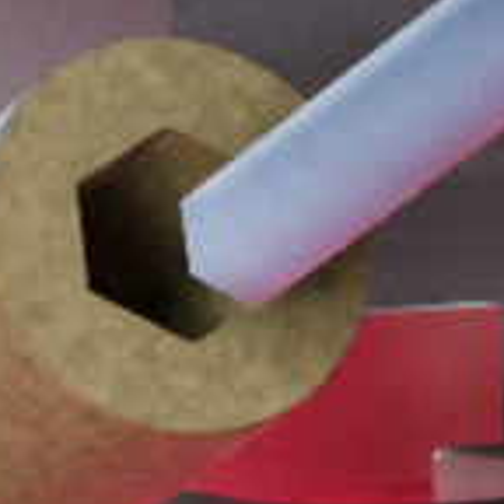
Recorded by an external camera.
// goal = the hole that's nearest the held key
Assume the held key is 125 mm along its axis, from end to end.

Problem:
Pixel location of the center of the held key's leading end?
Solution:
x=244, y=237

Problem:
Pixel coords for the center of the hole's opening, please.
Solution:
x=180, y=234

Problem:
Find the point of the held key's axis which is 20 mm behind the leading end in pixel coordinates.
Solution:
x=448, y=86

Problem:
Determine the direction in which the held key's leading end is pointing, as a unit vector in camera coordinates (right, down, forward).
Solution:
[-0.36, 0.28, 0.89]

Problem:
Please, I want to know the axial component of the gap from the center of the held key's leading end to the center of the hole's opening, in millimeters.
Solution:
6.1 mm

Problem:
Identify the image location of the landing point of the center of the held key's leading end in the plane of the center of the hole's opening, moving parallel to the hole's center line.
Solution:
x=193, y=276

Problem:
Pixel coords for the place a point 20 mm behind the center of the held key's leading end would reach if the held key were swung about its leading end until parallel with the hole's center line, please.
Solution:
x=421, y=101

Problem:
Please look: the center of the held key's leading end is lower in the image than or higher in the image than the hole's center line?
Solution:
lower

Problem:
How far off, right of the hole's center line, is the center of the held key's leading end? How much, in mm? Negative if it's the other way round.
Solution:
0.6

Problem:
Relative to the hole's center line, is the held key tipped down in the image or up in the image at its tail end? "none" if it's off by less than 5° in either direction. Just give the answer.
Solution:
none

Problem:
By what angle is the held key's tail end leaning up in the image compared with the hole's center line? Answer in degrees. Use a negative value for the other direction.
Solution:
2
